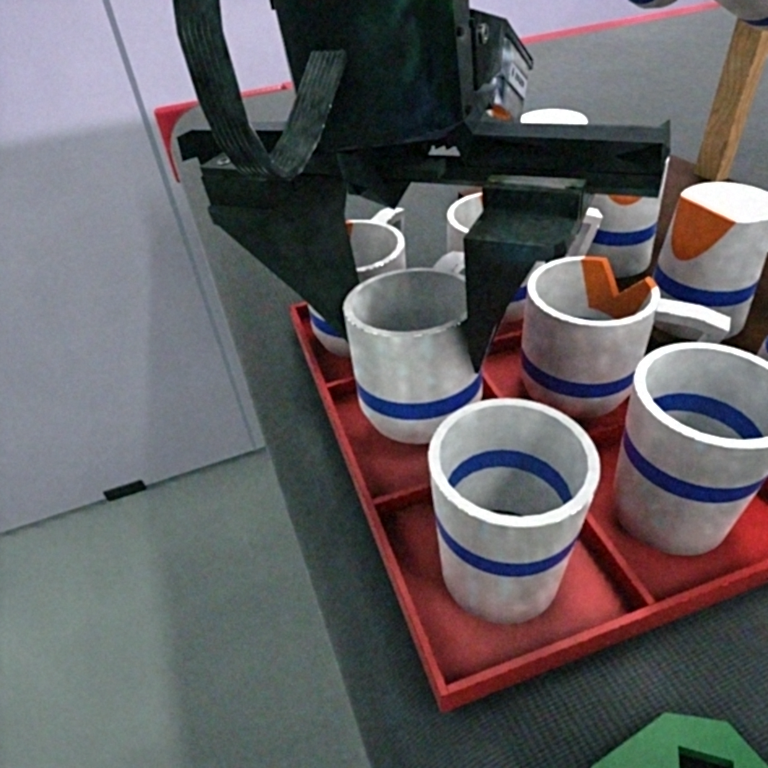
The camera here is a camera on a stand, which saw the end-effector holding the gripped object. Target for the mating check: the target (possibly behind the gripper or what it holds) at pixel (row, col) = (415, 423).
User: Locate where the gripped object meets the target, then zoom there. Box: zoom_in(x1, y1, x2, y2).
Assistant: zoom_in(210, 220, 550, 560)
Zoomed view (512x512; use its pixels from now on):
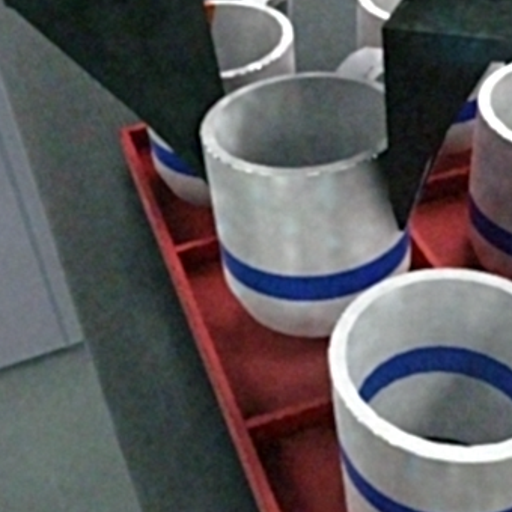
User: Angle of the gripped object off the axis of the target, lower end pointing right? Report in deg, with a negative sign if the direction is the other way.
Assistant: 2
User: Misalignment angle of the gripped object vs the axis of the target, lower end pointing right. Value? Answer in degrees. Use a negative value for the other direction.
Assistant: 2
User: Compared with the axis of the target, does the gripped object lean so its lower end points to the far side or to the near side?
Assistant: near side
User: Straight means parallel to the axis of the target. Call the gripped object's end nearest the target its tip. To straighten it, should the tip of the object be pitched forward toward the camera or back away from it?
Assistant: The tip should be pitched back away from the camera.
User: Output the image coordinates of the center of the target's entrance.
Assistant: (320, 293)
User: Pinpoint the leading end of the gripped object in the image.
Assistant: (318, 283)
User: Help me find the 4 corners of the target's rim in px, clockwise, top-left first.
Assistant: (175, 251), (381, 194), (489, 342), (243, 421)
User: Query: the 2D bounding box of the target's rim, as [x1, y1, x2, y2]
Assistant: [175, 194, 489, 421]
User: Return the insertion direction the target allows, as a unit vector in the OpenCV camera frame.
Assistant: [0.07, 0.74, 0.67]
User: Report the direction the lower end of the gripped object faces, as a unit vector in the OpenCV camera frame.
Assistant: [0.11, 0.79, 0.60]
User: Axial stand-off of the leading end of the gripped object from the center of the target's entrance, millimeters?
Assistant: 5.4 mm
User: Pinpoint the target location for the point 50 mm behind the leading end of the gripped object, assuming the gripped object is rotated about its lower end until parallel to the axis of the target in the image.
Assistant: (312, 152)
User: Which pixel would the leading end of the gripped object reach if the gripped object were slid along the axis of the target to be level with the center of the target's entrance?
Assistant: (319, 295)
